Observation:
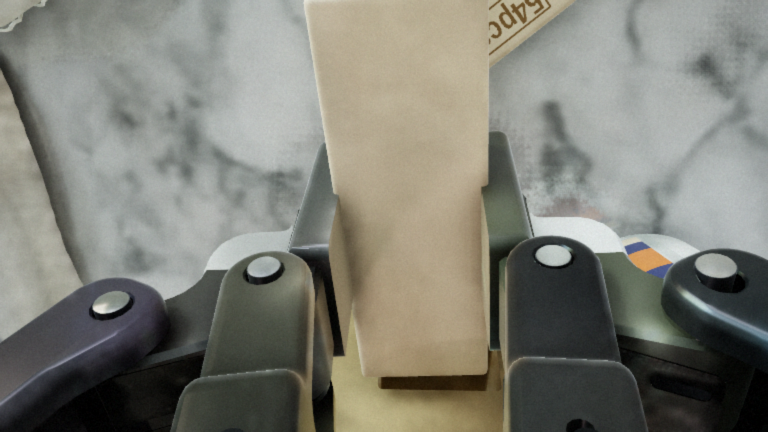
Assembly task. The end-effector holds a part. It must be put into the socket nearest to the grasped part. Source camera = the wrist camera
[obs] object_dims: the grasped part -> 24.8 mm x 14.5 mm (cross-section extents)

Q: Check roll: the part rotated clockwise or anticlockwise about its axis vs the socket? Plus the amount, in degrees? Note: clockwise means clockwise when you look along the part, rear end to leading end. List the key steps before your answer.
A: Across its leading end, its midline runs from [364, 352] to [484, 349]
Matched to the socket, that would run from [364, 353] to [484, 348]
So it's rolled about 1° clockwise
So: clockwise, 1 degree

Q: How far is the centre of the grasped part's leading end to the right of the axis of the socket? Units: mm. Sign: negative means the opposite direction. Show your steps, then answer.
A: Leading end at [424, 350], socket at [438, 360]
Gap along the axis ≈ 5.2 mm
Pushed straight in, it lands at [423, 366]
Its miss has a component of 14.5 px to the left
Scale that way ≈ 4.72 px/mm
Offset = 14.5 / 4.72 = 3.1 mm
So: -3.1

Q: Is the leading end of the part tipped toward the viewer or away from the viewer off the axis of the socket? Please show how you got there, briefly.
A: If it were straight, the part would be seen about 38° from end-on
It's seen about 43° from end-on
Its rear end leans 43 - 38 = 5° away from the viewer, so its leading end points toward the viewer
So: toward

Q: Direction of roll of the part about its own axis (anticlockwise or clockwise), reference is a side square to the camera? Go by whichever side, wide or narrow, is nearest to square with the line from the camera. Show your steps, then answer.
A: Across its leading end, its midline runs from [364, 352] to [484, 349]
Square to the camera, that would run from [364, 354] to [484, 346]
So it's rolled about 3° clockwise
So: clockwise

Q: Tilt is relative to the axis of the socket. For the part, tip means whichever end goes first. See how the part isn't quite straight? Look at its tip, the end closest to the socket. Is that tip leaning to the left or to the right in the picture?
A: Right

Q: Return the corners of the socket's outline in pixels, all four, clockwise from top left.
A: [380, 331], [494, 333], [502, 391], [377, 389]

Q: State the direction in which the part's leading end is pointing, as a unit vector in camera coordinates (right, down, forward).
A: [0.09, 0.82, 0.57]

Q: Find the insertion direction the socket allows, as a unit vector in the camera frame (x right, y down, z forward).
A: [0.01, 0.77, 0.64]

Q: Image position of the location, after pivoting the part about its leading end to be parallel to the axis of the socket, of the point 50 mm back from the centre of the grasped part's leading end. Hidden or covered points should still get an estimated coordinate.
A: [434, 148]

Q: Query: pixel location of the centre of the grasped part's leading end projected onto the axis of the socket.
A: [439, 344]
